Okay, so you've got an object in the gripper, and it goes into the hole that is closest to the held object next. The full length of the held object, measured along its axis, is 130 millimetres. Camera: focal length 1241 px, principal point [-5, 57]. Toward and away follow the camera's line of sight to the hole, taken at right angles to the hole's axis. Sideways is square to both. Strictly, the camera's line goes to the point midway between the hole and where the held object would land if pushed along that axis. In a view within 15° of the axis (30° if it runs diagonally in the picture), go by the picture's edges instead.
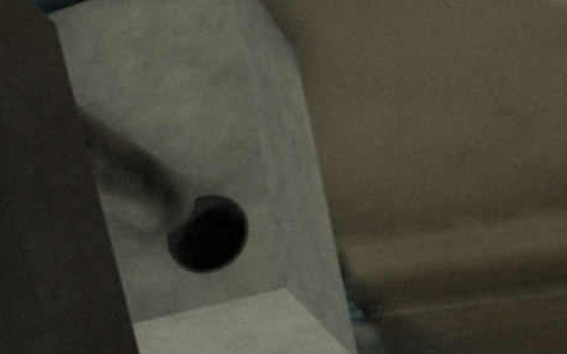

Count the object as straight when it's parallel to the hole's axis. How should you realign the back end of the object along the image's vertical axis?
Tilt it up
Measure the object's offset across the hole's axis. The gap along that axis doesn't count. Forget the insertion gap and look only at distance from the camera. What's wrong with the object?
Too far from the camera.
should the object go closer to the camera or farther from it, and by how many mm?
closer to the camera, 5 mm
